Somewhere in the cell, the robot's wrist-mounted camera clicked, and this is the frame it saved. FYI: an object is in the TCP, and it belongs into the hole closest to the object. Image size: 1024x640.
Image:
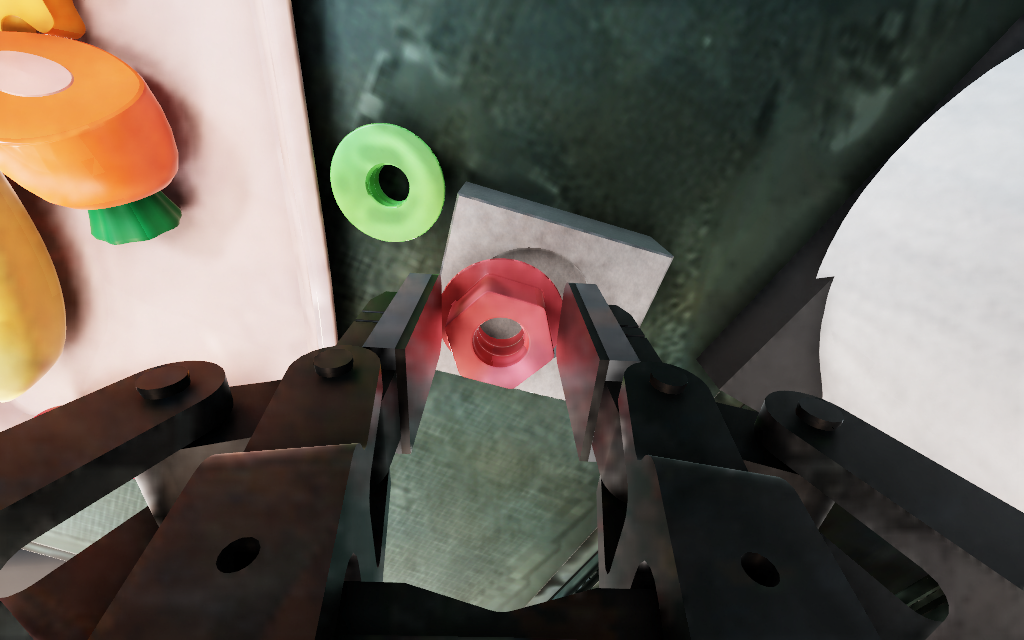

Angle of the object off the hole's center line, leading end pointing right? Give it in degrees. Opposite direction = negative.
-1

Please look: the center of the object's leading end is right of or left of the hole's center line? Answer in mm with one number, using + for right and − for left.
-7.7

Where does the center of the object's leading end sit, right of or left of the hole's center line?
left

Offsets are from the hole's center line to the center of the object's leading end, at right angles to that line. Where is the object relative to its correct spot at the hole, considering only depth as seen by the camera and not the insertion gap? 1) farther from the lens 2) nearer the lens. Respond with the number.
2

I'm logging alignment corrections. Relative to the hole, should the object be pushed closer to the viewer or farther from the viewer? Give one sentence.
It should be pushed farther from the viewer.
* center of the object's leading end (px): (501, 318)
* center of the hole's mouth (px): (528, 309)
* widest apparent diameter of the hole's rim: 127 px
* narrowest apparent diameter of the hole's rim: 115 px
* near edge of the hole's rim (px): (527, 247)
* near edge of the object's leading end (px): (498, 257)
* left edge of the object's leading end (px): (437, 320)
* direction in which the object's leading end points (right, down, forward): [-0.01, -0.43, 0.90]
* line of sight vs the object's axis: 26°
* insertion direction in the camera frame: [0.00, -0.44, 0.90]
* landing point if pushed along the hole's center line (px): (502, 293)
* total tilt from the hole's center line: 1°
